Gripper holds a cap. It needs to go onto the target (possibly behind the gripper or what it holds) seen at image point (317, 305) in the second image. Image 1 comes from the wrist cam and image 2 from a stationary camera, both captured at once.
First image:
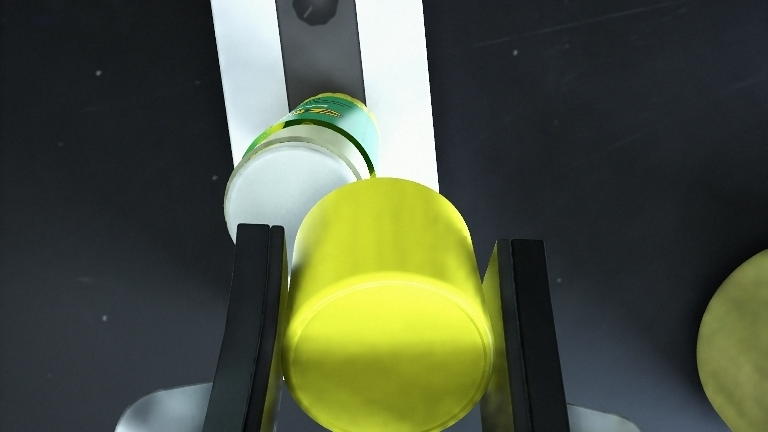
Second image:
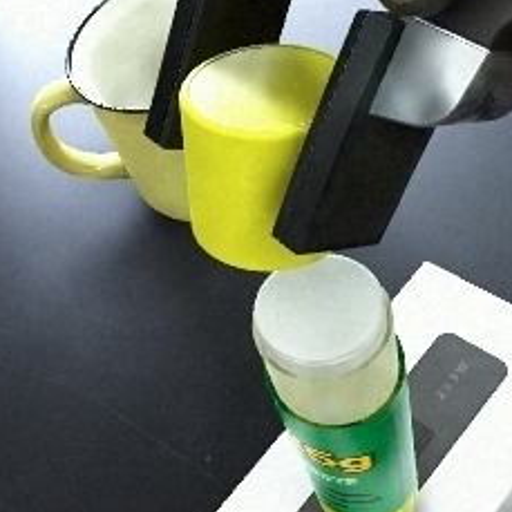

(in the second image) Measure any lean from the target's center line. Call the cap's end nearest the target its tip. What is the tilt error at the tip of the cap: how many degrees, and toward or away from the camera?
10° toward the camera

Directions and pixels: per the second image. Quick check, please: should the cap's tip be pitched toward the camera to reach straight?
No

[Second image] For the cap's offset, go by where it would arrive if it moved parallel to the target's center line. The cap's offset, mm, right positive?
-4 mm

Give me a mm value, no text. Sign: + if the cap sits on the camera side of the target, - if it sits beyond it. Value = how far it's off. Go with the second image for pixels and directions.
-17

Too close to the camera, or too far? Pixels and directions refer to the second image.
Too far.

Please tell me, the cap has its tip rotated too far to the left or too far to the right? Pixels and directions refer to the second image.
Too far to the left.
